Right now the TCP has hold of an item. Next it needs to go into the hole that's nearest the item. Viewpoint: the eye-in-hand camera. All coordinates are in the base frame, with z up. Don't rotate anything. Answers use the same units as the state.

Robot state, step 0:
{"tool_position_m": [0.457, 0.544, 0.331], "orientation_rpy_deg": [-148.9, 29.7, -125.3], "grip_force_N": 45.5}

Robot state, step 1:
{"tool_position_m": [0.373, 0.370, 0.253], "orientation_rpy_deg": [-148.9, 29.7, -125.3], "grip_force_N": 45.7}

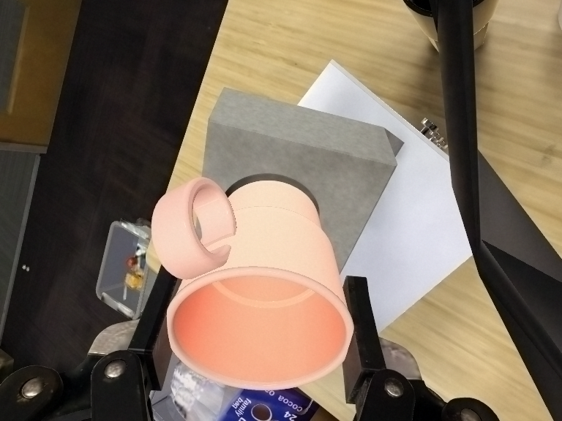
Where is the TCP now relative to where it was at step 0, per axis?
[-0.084, -0.174, -0.078]

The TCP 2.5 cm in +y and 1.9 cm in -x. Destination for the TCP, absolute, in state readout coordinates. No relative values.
[0.354, 0.395, 0.253]
